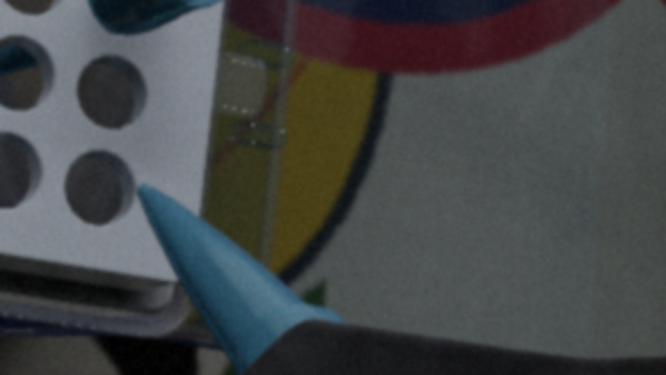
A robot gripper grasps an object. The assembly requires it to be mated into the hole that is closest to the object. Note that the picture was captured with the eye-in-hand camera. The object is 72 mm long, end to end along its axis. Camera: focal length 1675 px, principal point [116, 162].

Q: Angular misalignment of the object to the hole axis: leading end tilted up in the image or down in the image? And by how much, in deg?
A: 16° up

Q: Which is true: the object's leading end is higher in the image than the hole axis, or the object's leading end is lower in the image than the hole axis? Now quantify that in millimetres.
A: 1.5 mm lower

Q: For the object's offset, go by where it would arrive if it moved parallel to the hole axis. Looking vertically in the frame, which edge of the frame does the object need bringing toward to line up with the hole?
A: The top edge

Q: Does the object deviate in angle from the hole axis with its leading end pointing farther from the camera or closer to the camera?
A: farther

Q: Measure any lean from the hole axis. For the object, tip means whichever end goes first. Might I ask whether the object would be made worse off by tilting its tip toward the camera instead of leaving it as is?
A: No
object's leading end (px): [143, 190]
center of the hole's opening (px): [100, 188]
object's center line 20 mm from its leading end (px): [189, 243]
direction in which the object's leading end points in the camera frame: [-0.18, -0.21, 0.96]
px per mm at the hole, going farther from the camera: 8.8
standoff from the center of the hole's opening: 12.6 mm
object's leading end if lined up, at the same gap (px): [144, 174]
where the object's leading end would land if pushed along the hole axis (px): [99, 203]
